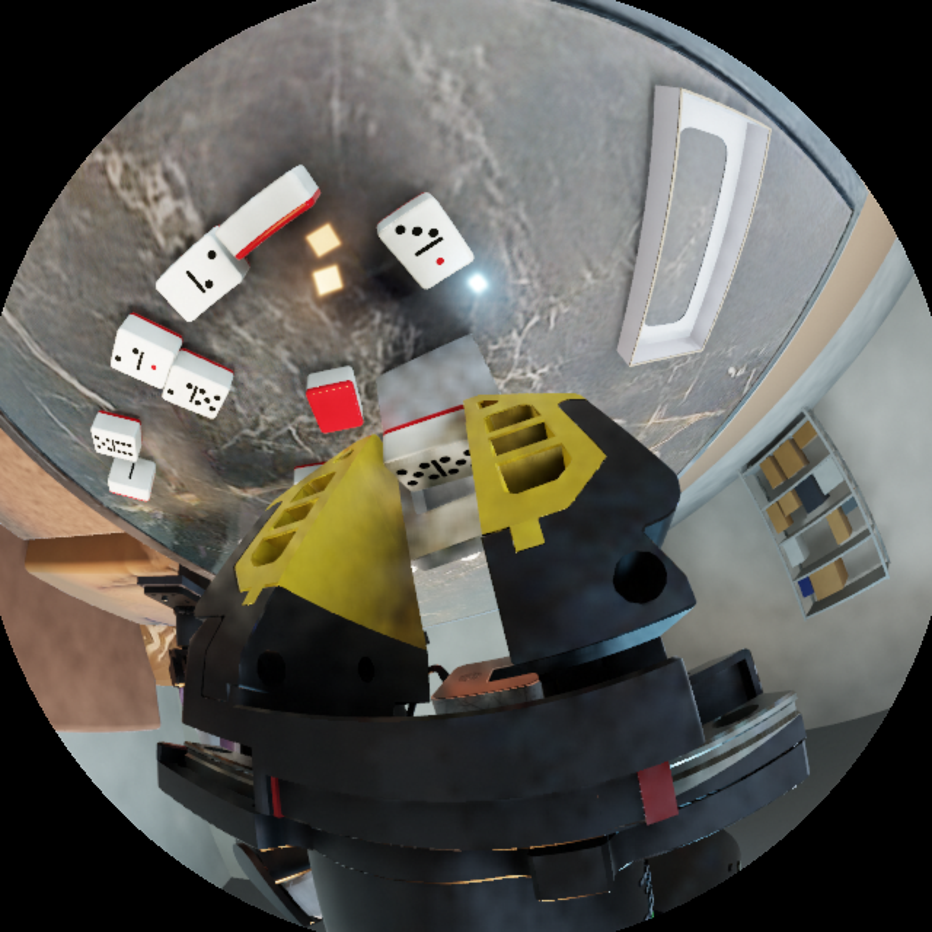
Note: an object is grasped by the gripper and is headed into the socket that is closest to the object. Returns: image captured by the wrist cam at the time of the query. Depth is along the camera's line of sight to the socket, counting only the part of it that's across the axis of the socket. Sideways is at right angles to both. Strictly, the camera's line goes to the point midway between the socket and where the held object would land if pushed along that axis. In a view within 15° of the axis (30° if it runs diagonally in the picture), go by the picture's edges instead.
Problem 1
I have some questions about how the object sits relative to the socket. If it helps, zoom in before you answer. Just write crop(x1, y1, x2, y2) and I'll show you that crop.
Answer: crop(350, 340, 570, 560)
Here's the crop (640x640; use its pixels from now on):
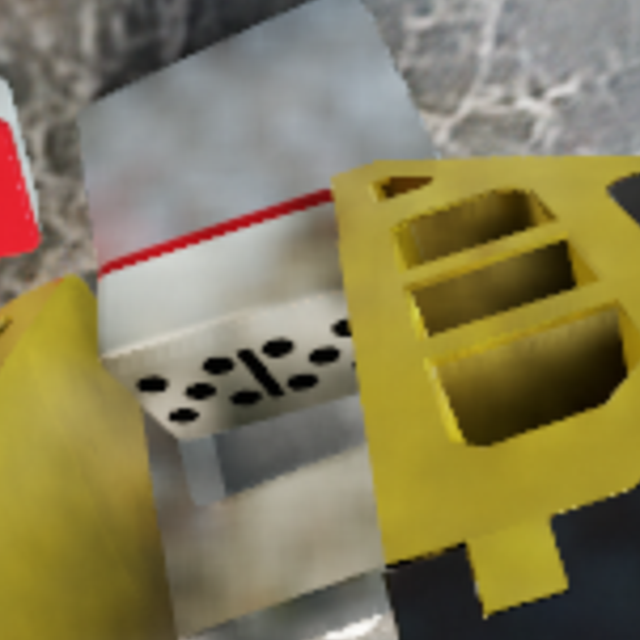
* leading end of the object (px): (288, 368)
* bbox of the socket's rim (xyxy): [166, 280, 464, 510]
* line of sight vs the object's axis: 34 degrees
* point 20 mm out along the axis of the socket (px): (238, 312)
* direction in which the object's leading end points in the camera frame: [0.29, 0.46, 0.84]
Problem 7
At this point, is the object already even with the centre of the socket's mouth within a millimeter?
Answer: yes
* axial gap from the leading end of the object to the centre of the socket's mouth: 1 mm
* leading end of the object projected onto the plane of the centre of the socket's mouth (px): (290, 370)
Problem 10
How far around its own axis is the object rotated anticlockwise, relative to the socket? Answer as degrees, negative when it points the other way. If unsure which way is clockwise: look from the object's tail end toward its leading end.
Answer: -7
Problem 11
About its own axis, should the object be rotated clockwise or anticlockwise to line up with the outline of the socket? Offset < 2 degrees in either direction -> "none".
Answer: anticlockwise
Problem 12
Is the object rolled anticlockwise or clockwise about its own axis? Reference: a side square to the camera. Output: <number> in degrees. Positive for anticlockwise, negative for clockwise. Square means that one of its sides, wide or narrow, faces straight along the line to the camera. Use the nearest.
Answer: -23
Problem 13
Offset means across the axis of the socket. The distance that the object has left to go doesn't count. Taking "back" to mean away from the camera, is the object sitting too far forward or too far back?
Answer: too far back
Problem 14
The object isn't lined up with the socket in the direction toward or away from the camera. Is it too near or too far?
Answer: Too far
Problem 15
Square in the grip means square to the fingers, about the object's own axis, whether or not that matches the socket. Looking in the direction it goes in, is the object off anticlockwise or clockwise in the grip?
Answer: clockwise
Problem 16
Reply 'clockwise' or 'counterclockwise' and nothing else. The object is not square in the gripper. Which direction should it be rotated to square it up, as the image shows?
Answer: counterclockwise
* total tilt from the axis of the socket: 2 degrees
